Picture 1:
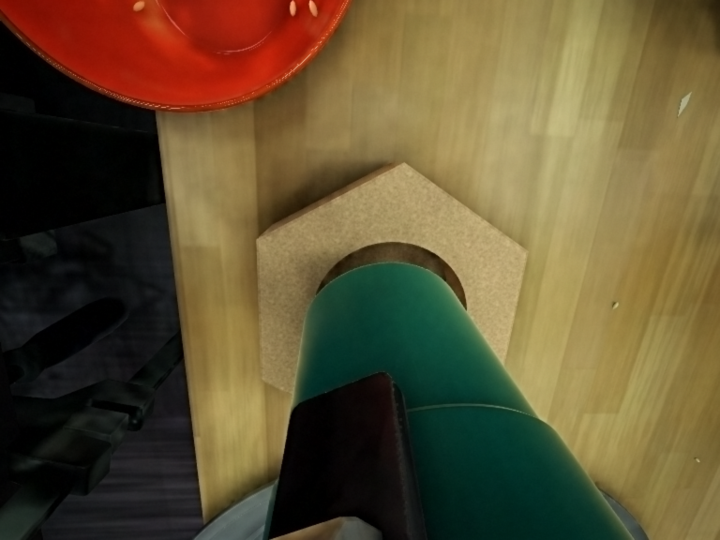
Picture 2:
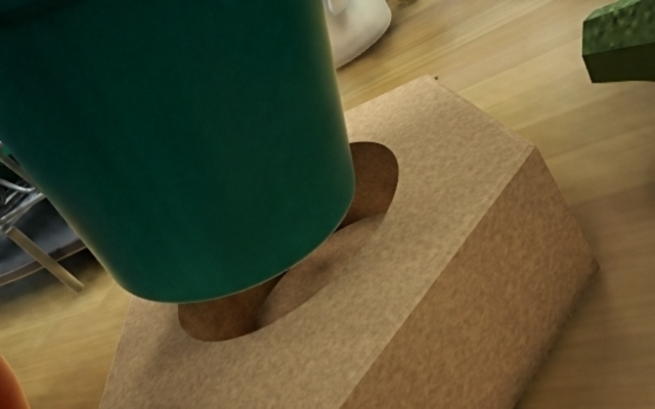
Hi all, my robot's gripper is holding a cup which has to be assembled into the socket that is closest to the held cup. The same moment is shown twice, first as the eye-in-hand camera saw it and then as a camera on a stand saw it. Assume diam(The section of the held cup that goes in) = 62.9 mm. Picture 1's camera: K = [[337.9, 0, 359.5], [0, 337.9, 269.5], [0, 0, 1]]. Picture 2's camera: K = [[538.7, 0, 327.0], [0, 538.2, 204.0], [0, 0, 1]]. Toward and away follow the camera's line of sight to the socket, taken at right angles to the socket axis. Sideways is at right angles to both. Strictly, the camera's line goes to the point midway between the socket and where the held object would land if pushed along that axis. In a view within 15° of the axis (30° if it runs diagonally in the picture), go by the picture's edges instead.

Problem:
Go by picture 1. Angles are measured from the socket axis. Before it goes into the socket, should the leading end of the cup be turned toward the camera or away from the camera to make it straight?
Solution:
away
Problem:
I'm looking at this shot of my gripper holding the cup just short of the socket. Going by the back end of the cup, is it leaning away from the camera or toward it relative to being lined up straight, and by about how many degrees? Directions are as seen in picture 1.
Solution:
Away from the camera, 19°
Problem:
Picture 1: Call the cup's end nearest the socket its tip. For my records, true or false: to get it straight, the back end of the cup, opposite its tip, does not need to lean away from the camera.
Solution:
True
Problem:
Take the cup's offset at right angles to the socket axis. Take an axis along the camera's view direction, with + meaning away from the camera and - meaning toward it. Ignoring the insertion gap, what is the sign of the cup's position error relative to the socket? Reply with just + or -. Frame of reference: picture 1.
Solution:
-
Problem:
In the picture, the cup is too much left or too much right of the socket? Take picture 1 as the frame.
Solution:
Too much left
